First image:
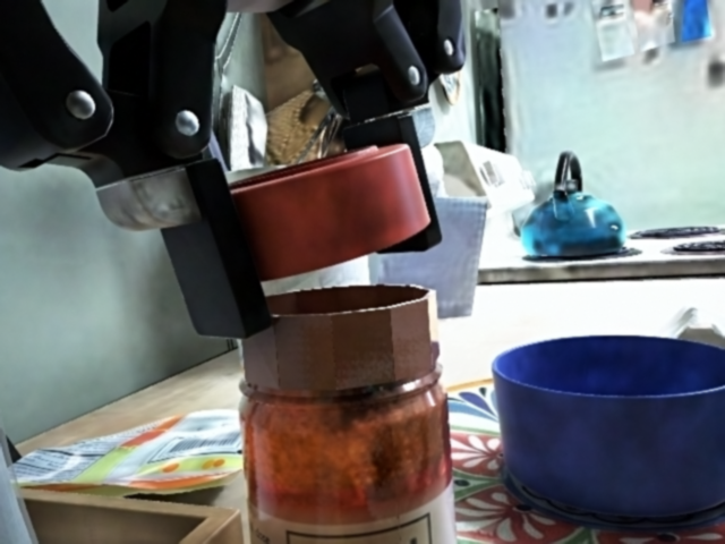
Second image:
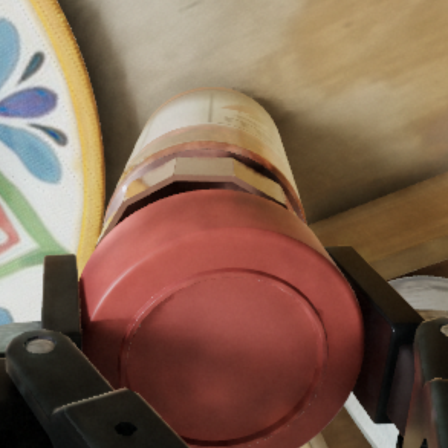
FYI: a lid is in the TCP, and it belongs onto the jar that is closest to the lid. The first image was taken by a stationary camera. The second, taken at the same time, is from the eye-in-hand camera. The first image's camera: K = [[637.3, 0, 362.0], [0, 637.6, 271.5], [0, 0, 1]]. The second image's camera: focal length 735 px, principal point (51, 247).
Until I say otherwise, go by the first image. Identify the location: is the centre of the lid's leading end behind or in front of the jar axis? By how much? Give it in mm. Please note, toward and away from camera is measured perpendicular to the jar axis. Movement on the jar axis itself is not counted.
behind, 1.7 mm
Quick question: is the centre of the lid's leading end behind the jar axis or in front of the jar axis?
behind
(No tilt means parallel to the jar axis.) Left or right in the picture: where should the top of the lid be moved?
Right
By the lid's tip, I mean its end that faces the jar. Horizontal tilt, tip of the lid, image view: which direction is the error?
Right
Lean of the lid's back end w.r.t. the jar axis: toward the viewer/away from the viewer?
toward
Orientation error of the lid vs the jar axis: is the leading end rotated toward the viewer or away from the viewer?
away
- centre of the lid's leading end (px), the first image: (320, 247)
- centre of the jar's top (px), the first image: (335, 297)
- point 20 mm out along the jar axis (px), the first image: (328, 217)
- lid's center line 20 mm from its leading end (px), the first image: (298, 169)
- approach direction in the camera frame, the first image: [0.08, 0.99, 0.10]
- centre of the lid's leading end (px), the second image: (203, 313)
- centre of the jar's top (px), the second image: (200, 277)
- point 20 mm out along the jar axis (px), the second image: (198, 315)
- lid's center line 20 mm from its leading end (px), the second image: (223, 363)
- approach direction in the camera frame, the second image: [0.20, -0.35, 0.92]
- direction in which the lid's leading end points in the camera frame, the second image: [0.00, -0.39, 0.92]
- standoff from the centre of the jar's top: 12.5 mm
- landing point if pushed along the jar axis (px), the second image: (203, 290)
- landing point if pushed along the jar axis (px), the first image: (324, 297)
